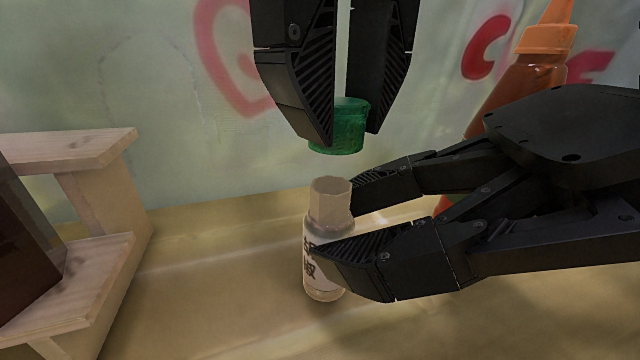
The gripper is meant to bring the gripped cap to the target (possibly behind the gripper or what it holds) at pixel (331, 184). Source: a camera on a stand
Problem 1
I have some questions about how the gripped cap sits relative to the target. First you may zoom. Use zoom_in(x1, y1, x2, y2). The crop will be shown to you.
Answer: zoom_in(250, 50, 410, 210)
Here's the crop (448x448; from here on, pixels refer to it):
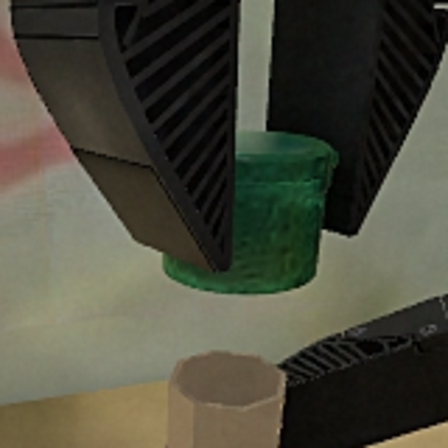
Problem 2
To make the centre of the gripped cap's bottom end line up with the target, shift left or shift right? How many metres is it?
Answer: Left, 0.0005 m
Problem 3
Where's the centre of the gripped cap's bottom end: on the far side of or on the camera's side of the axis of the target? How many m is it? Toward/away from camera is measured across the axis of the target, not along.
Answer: Far side, 0.0039 m
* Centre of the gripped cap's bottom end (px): (238,267)
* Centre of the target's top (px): (228,377)
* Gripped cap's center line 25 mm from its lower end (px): (244,146)
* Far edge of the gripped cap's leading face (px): (240,244)
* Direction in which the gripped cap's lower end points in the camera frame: [-0.02, 0.88, 0.47]
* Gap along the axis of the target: 0.0255 m
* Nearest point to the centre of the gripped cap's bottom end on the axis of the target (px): (235,273)
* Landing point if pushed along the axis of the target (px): (231,369)
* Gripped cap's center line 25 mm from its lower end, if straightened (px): (246,147)
